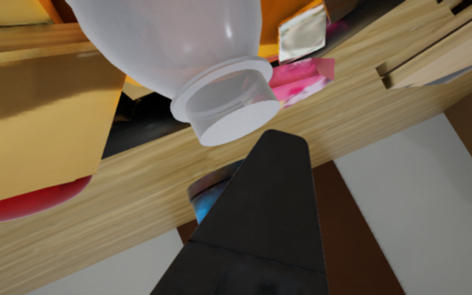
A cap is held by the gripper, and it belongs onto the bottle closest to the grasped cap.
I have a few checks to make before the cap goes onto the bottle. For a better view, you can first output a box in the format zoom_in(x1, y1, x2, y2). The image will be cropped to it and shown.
zoom_in(100, 20, 330, 250)
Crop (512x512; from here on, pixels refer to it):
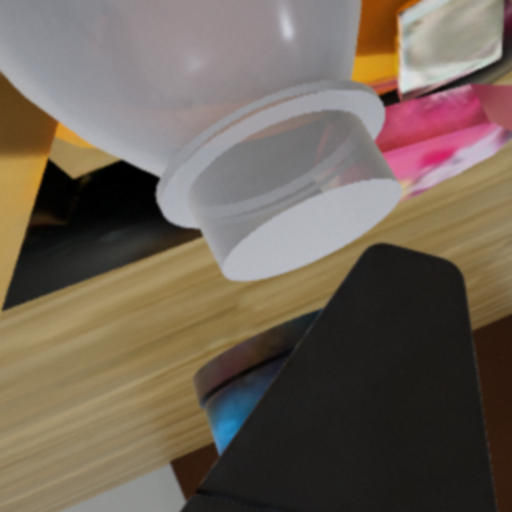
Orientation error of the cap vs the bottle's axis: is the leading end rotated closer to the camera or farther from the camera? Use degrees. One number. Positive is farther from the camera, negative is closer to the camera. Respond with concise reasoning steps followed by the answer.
Leading end at (313, 341)
10 mm back along its center line: (341, 416)
If it were straight, that would be at (347, 414)
The difference has a component of 0.2 px closer to the camera
At about 0.92 px/mm, that's 0.2 / 0.92 = 0.2 mm
Its back end leans asin(0.2 / 10) = 1° that way, so its leading end points farther from the camera
Final answer: 1
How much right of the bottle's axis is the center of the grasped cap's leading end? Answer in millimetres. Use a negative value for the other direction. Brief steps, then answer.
Leading end at (313, 341), bottle at (313, 233)
Gap along the axis ≈ 13.4 mm
Pushed straight on, it lands at (269, 249)
Its miss has a component of 46.4 px left
Scale that way ≈ 7.7 px/mm
Offset = 46.4 / 7.7 = 6.0 mm
Final answer: -6.0
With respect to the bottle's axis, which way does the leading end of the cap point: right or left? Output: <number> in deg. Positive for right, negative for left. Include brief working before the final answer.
Leading end at (313, 341)
10 mm back along its center line: (341, 416)
If it were straight, that would be at (347, 414)
The difference has a component of 7.2 px left
At about 8.16 px/mm, that's 7.2 / 8.16 = 0.9 mm
Its back end leans asin(0.9 / 10) = 5° that way, so its leading end points right
Final answer: 5
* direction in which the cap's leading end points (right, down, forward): [-0.33, -0.90, 0.27]
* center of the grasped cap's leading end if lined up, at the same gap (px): (357, 323)
